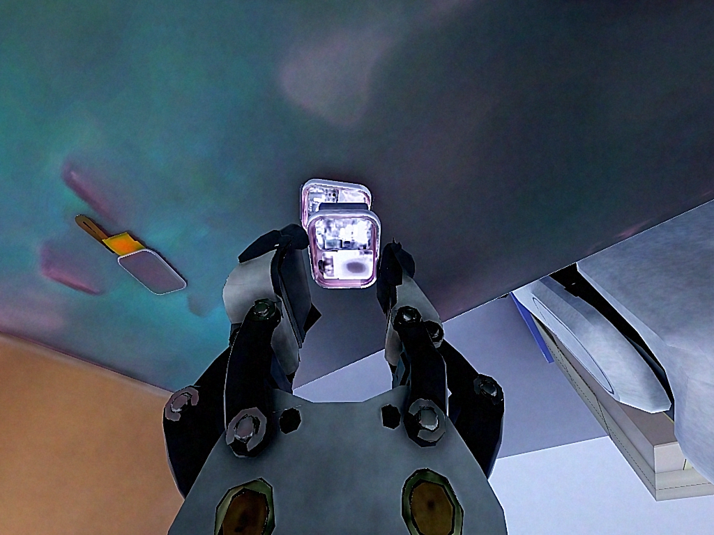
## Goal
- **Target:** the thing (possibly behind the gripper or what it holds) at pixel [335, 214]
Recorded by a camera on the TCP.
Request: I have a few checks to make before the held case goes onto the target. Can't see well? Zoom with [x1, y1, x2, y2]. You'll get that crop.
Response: [240, 150, 400, 310]
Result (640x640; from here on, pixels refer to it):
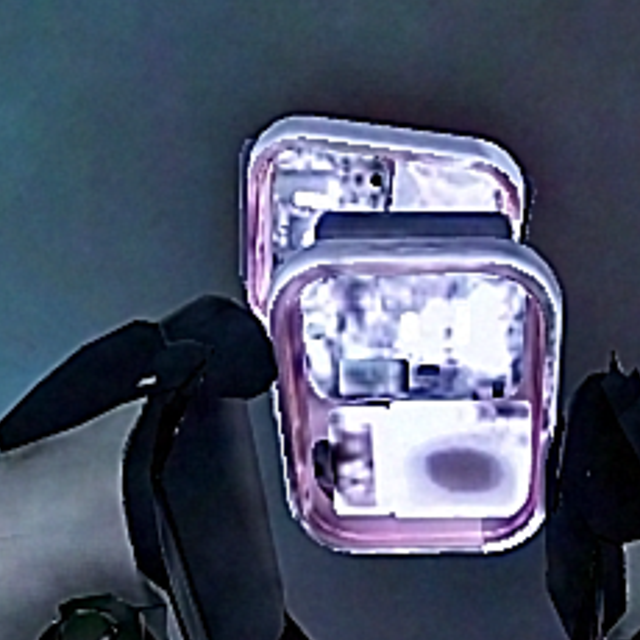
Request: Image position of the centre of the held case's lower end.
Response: (419,378)
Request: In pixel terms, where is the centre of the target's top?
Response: (381,257)
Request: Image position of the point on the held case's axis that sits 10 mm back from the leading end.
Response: (417,412)
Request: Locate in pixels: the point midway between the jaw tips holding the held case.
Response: (416,418)
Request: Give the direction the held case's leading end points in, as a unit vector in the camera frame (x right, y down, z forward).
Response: [-0.02, -0.54, 0.84]
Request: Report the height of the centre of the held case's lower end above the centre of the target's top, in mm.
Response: 31 mm
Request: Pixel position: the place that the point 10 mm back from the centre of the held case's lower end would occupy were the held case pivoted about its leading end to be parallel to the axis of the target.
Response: (417,417)
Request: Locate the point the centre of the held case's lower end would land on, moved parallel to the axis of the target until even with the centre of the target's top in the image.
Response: (422,281)
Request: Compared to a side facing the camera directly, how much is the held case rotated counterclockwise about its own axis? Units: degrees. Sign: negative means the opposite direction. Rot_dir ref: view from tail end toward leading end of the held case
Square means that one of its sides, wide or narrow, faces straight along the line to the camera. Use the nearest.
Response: 5
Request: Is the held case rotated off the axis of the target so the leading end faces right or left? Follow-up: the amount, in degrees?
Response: right, 1°
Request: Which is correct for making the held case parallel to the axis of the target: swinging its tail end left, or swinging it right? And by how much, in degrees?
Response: right, 1°
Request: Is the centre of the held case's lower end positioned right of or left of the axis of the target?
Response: right
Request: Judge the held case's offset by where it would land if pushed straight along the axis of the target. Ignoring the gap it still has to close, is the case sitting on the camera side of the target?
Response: No
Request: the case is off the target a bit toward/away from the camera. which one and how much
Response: away, 4 mm
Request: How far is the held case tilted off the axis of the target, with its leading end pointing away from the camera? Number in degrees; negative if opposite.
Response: 5
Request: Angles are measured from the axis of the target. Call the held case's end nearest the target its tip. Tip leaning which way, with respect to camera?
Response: Away from the camera.
